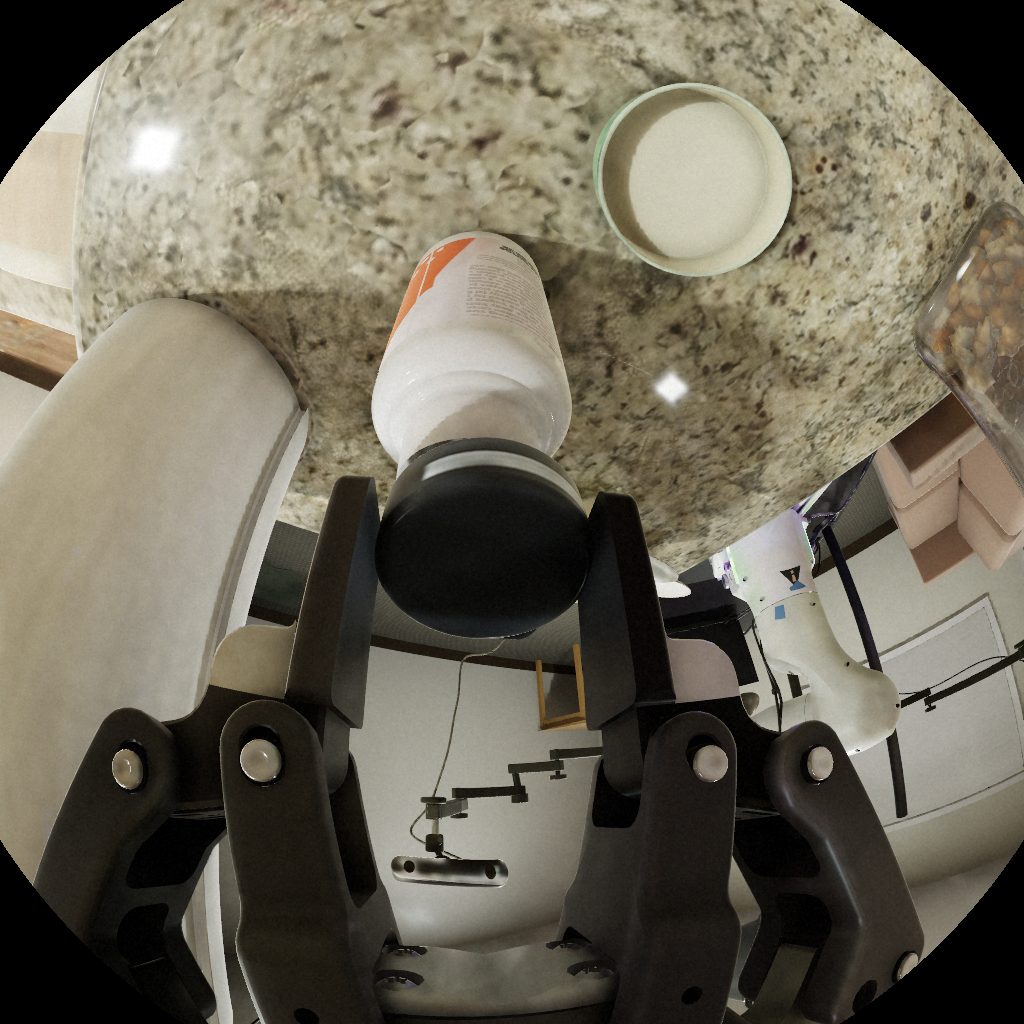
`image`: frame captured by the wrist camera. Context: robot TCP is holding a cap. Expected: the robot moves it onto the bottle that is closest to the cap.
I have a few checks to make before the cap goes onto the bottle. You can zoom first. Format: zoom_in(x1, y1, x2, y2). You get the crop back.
zoom_in(350, 330, 660, 640)
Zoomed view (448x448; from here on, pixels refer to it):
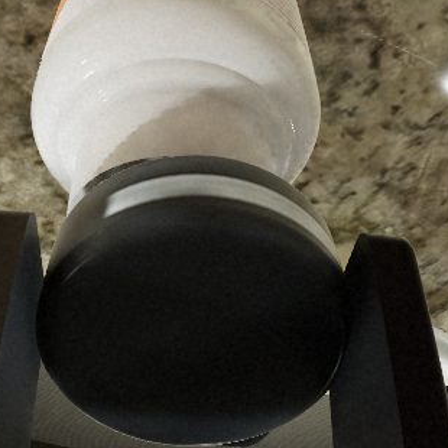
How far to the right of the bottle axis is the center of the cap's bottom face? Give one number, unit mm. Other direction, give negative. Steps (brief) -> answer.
Leading end at (193, 283), bottle at (173, 233)
Gap along the axis ≈ 8.3 mm
Pushed straight on, it lands at (193, 236)
Its miss has a component of 20.3 px to the right
Scale that way ≈ 6.79 px/mm
Offset = 20.3 / 6.79 = 3.0 mm
Answer: 3.0
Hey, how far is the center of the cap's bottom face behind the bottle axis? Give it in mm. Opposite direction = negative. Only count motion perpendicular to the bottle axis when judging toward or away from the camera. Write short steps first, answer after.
Leading end at (193, 283), bottle at (173, 233)
Gap along the axis ≈ 8.3 mm
Pushed straight on, it lands at (193, 236)
Its miss has a component of 2.8 px away from the viewer
Scale that way ≈ 4.21 px/mm
Offset = 2.8 / 4.21 = 0.7 mm
Answer: 0.7
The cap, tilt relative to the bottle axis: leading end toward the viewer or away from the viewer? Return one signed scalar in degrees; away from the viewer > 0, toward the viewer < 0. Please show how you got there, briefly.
If it were straight, the cap would be seen about 56° from end-on
It's seen about 38° from end-on
Its back end leans 56 - 38 = 18° toward the viewer, so its leading end points away from the viewer
Answer: 18
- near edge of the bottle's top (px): (171, 155)
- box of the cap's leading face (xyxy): [50, 153, 336, 380]
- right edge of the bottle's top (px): (280, 234)
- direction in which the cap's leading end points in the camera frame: [-0.07, -0.59, 0.80]
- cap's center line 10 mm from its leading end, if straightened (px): (195, 346)
